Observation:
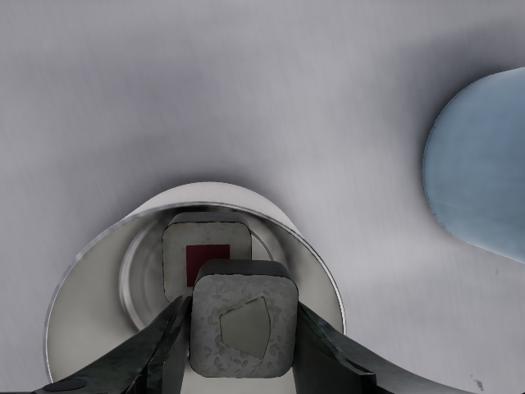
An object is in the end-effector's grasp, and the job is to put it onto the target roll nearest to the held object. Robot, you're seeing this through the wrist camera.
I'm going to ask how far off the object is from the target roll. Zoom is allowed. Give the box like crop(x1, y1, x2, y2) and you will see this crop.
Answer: crop(120, 154, 360, 394)
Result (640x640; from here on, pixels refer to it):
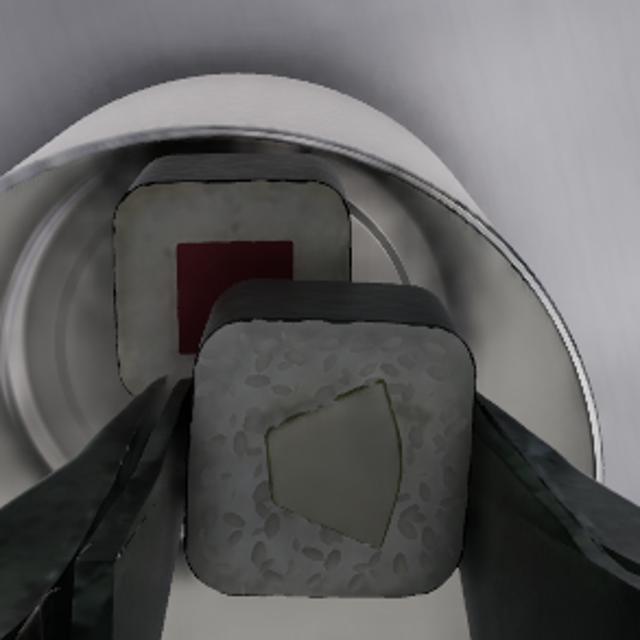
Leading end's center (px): (326, 398)
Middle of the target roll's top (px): (233, 296)
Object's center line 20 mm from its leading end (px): (331, 451)
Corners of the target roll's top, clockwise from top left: (107, 182), (351, 178), (350, 403), (116, 412)
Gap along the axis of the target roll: 11.8 mm
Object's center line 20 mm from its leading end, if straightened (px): (332, 463)
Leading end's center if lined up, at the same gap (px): (228, 322)
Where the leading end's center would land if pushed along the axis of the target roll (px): (323, 367)
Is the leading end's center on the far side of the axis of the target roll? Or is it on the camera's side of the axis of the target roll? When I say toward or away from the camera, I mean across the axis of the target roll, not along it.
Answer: Far side
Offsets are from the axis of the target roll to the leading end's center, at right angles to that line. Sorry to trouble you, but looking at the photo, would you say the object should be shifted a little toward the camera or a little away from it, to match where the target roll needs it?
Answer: toward
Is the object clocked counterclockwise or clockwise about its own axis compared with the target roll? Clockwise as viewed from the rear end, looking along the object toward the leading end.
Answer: Clockwise
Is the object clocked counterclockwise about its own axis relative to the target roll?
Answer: No
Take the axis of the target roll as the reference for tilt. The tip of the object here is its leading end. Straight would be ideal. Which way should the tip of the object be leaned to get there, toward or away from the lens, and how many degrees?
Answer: Toward the lens, 5°
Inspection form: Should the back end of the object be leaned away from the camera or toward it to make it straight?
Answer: The back end should be leaned 5° away from the camera.
